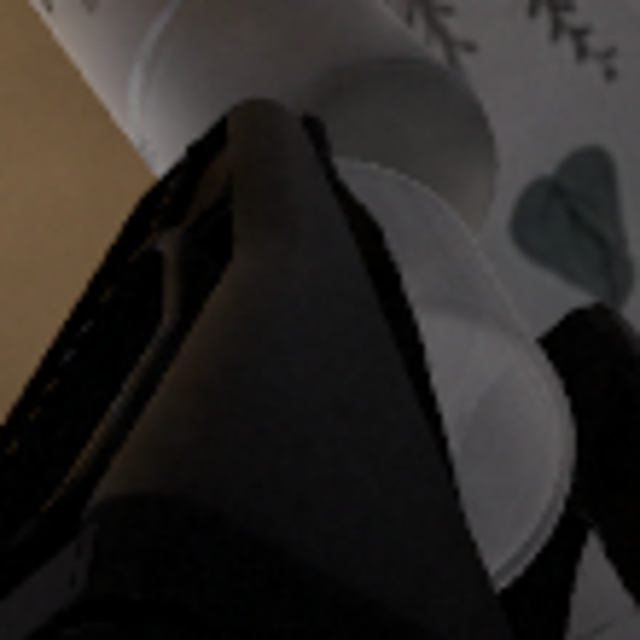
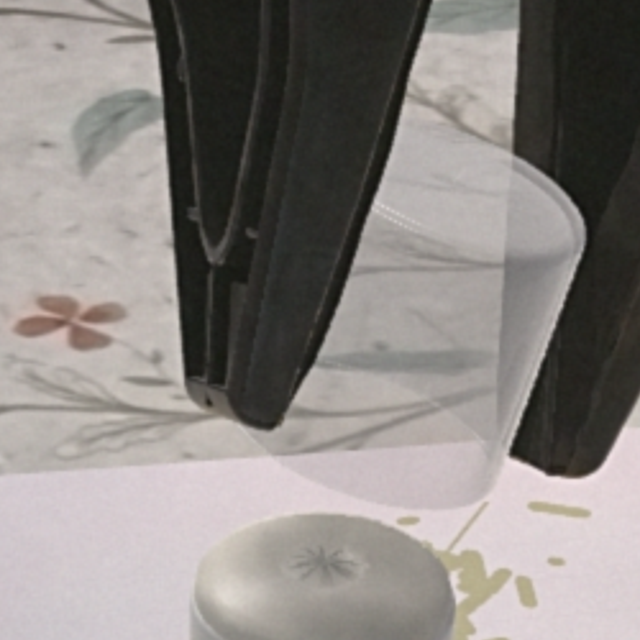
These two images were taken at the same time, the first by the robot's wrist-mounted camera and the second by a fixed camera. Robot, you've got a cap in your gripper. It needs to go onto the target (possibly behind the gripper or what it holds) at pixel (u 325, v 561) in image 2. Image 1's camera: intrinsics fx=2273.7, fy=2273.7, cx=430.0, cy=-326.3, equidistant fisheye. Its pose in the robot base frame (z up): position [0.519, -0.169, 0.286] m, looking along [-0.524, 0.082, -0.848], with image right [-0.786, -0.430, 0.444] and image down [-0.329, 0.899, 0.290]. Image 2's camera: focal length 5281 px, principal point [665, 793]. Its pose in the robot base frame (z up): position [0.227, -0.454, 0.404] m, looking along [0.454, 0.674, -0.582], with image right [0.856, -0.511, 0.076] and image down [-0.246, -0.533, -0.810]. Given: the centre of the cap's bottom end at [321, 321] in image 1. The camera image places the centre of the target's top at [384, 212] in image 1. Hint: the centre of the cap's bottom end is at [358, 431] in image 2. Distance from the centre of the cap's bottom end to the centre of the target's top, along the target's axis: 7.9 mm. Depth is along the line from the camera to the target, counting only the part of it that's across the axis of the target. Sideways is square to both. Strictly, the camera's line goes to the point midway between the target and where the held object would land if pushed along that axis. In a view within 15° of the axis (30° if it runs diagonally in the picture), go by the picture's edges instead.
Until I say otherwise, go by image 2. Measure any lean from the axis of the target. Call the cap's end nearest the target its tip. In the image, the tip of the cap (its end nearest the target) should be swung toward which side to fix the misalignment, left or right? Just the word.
right

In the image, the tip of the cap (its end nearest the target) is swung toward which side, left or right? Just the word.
left

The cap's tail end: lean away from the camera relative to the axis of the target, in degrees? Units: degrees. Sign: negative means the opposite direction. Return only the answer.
6

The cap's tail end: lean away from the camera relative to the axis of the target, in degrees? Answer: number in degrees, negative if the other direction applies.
6

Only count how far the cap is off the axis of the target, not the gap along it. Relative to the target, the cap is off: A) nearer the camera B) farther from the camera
B

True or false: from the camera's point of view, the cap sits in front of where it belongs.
False

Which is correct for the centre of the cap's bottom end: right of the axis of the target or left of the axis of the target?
right

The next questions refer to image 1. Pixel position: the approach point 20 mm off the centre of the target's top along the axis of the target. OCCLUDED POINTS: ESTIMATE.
[505, 346]

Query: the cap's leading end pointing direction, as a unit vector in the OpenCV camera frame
[-0.22, -0.14, 0.97]

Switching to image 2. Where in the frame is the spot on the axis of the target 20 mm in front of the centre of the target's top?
[334, 365]

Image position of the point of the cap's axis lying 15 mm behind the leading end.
[413, 285]

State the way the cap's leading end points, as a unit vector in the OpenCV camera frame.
[-0.35, 0.82, 0.46]

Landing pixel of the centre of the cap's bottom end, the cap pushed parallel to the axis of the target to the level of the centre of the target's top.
[354, 506]

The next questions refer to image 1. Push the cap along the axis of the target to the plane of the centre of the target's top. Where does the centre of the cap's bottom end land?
[279, 269]

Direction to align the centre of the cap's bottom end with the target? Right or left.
right

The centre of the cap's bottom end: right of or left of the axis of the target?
left
